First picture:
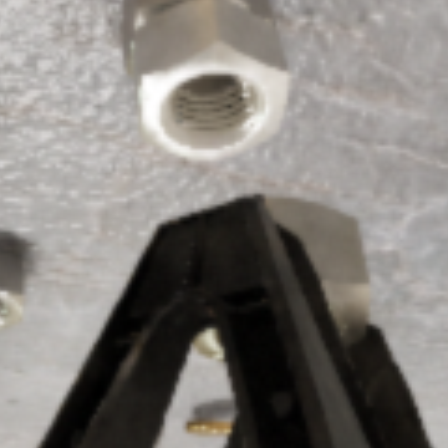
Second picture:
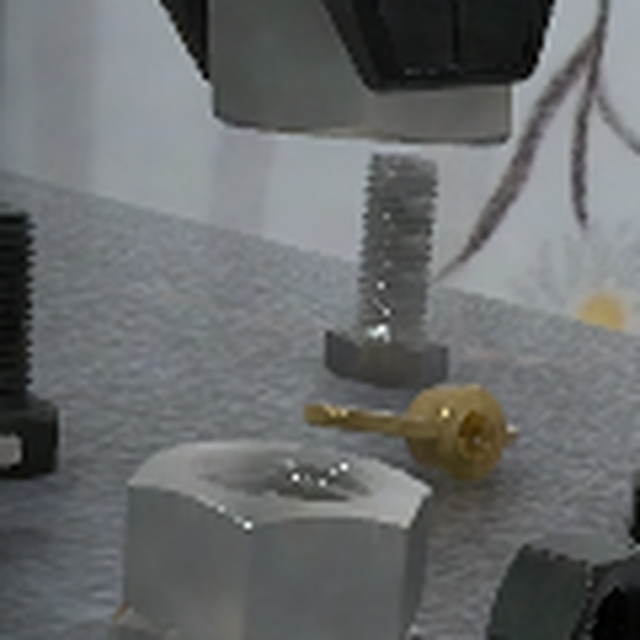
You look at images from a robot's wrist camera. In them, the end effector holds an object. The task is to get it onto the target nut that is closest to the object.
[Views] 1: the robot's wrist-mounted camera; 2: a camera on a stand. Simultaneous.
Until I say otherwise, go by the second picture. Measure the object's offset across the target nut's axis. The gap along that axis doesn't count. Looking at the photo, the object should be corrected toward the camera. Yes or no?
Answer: Yes
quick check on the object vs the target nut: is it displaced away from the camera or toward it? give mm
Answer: away from the camera, 2.2 mm
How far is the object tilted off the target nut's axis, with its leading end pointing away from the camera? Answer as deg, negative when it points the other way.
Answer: -1.5
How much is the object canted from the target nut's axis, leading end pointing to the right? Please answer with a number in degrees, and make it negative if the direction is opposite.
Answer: 4.9
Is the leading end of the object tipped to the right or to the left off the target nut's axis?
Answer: Right
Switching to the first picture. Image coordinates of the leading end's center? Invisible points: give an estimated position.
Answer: (271,249)
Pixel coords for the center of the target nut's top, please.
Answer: (214,112)
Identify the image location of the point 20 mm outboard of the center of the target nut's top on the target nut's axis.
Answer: (233,211)
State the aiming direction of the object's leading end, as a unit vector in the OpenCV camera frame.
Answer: [-0.09, -0.85, 0.53]
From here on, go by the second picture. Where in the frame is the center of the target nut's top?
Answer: (288,472)
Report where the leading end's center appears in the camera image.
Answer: (365,135)
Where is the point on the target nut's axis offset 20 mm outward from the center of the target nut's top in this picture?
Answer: (305,241)
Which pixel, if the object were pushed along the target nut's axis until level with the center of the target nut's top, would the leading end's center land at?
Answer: (337,471)
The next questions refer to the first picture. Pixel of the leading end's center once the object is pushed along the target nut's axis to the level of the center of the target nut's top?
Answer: (238,98)
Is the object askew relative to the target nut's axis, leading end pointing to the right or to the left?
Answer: Right
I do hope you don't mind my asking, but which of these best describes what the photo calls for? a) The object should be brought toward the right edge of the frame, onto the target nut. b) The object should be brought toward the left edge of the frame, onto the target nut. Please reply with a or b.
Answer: b
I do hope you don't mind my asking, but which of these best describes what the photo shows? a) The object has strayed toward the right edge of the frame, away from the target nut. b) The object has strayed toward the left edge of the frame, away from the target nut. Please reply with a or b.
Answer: a
